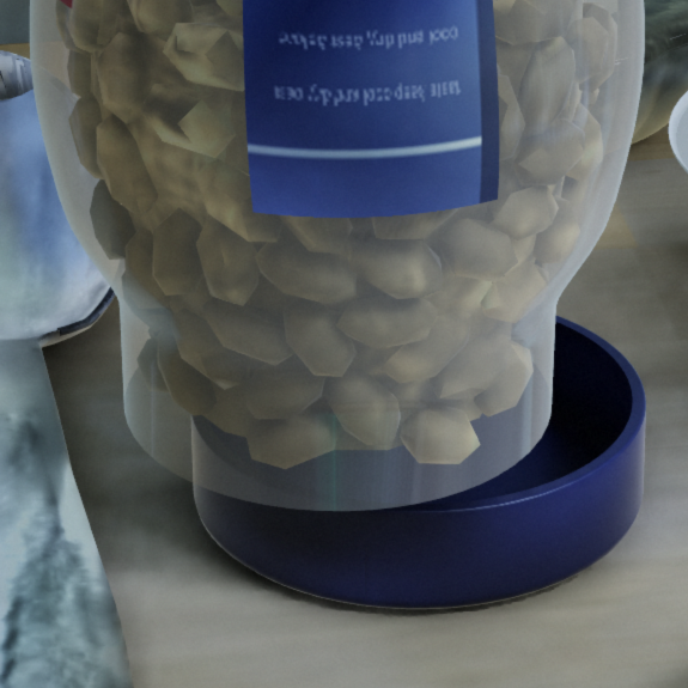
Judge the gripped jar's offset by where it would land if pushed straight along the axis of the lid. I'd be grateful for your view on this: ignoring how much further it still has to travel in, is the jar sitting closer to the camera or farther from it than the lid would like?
closer
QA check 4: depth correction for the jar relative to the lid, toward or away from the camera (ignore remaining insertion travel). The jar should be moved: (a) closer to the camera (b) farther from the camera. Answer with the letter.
b
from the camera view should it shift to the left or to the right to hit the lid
to the right
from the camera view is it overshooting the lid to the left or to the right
to the left
